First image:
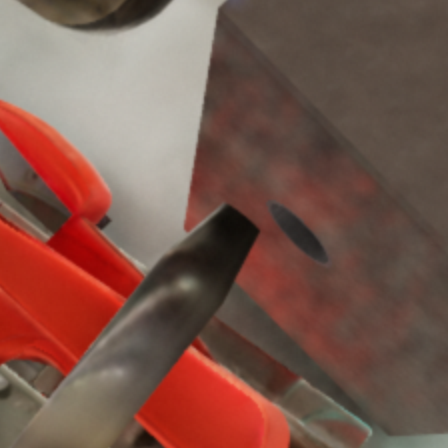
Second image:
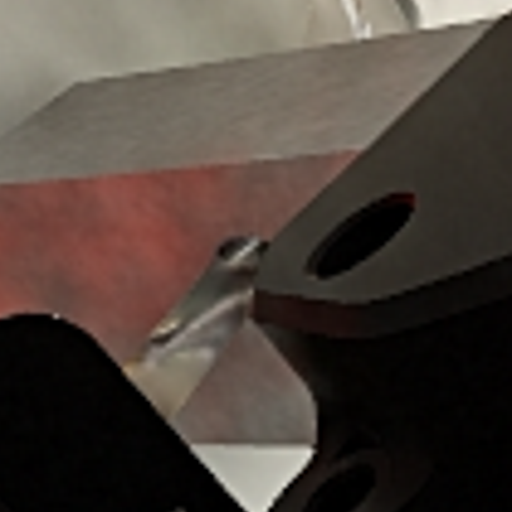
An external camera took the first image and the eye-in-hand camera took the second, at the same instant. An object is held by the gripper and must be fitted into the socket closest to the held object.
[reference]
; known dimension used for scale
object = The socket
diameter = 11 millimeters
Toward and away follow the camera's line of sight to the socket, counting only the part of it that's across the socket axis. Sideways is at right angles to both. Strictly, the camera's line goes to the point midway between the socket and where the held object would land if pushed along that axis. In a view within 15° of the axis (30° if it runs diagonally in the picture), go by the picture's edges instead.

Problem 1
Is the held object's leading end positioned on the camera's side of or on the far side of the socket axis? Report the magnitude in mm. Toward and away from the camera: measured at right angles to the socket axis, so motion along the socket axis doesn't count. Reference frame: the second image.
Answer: camera's side, 9.9 mm
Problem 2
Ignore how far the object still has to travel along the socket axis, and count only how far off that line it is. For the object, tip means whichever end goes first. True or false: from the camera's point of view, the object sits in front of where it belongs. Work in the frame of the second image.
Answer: True
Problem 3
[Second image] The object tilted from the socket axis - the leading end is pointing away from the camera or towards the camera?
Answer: towards
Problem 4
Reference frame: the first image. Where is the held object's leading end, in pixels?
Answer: (241, 217)
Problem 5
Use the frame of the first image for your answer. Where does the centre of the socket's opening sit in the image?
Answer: (299, 233)
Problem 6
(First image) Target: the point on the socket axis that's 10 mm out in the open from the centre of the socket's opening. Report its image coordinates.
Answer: (247, 283)
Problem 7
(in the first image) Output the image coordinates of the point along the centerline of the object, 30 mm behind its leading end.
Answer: (97, 400)
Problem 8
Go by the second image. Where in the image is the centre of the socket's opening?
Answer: (245, 267)
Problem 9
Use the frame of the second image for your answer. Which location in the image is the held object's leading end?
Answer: (259, 250)
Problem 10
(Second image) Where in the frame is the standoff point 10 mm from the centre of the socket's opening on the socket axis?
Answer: (219, 298)
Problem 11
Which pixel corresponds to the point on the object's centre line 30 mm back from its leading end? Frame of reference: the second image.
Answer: (165, 371)
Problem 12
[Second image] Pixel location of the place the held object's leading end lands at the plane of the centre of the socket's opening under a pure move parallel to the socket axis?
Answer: (274, 232)
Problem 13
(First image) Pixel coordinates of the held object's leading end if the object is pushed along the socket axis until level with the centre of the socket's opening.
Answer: (273, 186)
